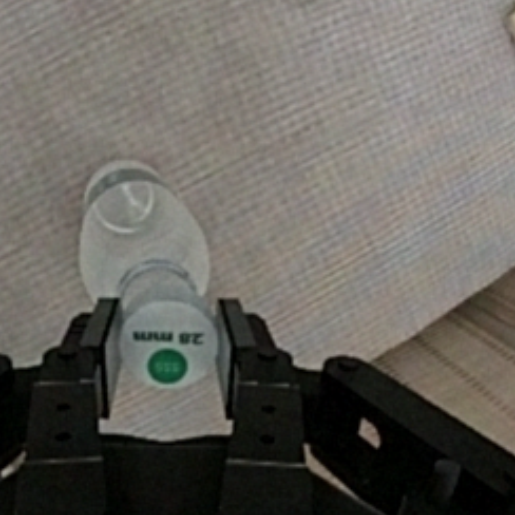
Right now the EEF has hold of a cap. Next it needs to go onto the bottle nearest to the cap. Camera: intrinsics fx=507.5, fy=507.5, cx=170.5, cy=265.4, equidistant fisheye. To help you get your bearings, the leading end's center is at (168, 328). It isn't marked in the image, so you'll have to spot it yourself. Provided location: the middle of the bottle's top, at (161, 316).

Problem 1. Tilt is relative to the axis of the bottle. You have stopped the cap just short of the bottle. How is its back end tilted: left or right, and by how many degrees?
Left, 8°
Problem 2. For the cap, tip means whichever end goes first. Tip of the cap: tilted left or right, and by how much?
Right by 8°
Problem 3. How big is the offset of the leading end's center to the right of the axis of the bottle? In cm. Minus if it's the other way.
0.07
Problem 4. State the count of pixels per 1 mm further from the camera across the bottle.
2.6
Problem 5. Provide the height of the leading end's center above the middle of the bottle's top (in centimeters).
1.58
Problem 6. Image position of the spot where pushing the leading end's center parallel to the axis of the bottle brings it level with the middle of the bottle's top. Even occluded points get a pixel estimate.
(161, 310)
